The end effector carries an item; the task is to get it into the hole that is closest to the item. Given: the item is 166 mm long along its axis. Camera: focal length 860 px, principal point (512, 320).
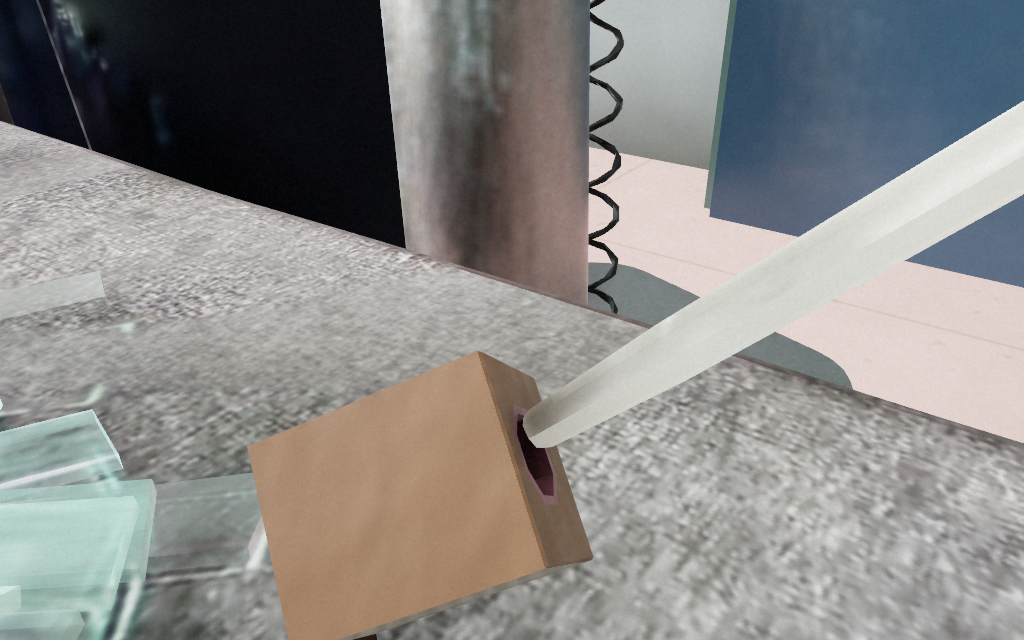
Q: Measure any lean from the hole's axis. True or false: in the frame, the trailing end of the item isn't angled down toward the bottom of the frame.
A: True
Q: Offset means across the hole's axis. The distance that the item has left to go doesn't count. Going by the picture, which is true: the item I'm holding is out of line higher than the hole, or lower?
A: higher
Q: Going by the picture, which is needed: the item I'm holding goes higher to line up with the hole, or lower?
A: lower
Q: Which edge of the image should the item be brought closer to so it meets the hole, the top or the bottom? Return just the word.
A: bottom
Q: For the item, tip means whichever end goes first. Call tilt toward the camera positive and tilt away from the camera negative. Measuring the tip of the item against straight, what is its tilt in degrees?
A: -6°
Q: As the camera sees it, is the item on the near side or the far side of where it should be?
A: the near side
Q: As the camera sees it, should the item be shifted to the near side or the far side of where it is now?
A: the far side
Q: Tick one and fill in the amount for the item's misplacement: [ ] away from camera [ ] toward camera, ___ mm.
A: Toward camera, 3.2 mm
